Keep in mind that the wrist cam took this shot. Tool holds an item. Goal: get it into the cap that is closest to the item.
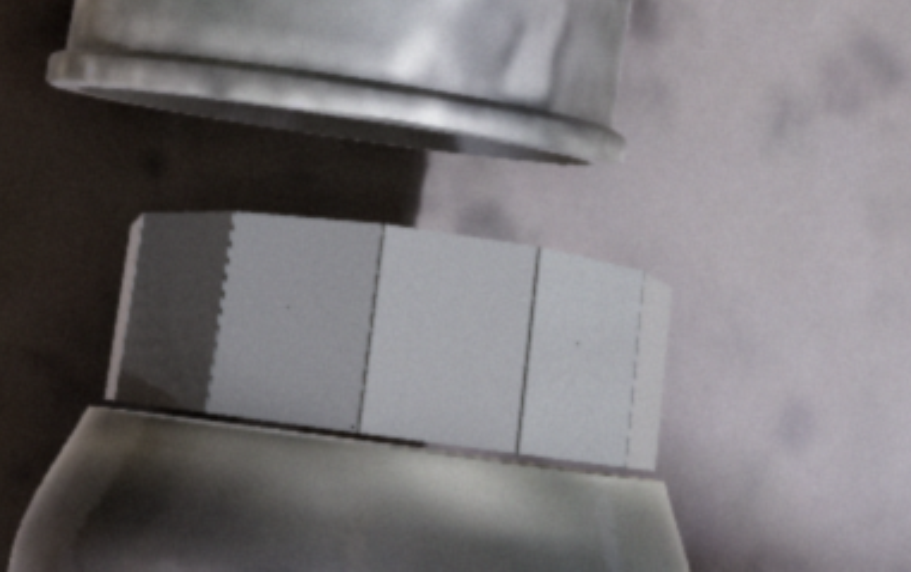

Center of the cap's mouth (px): (335, 122)
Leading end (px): (399, 257)
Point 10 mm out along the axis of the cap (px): (316, 258)
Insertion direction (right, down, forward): [0.14, -0.98, 0.12]
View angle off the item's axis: 84°
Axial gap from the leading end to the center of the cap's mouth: 9.1 mm
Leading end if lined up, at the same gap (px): (318, 245)
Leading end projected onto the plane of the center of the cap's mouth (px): (417, 124)

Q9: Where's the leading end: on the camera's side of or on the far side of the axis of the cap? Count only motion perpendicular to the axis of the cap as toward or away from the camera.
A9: Camera's side

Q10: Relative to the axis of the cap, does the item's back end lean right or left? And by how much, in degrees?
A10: Right, 1°

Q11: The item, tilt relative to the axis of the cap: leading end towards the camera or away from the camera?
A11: Away
